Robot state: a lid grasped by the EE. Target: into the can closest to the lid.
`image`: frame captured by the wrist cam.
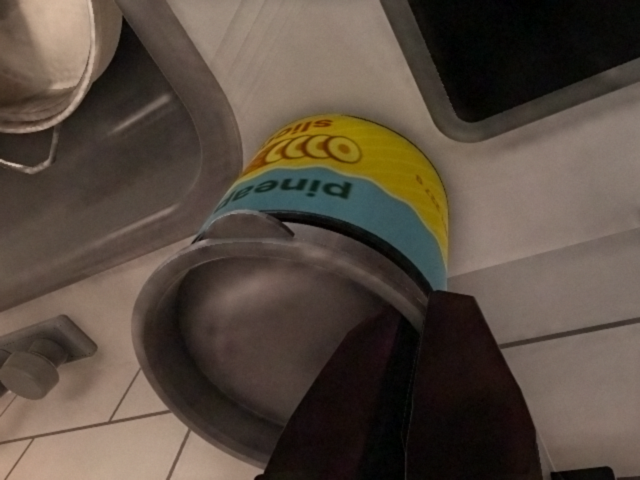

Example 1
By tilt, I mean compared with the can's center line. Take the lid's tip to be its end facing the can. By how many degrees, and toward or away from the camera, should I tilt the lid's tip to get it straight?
3 degrees, toward the camera.
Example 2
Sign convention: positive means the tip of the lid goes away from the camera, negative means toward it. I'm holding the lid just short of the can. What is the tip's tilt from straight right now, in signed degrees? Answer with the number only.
3
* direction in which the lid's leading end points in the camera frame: [0.22, -0.54, 0.81]
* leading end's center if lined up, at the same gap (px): (295, 352)
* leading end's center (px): (300, 339)
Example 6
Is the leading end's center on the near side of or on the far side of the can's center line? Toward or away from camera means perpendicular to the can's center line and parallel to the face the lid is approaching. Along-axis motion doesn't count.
near side
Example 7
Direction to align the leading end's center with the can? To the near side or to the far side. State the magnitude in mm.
4.5 mm to the far side
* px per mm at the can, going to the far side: 2.9
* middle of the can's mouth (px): (303, 326)
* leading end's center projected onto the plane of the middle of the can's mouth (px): (309, 314)
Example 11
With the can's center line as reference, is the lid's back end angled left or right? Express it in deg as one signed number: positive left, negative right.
1
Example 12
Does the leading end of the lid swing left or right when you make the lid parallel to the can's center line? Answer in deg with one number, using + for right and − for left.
-1
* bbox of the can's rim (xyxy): [182, 218, 436, 406]
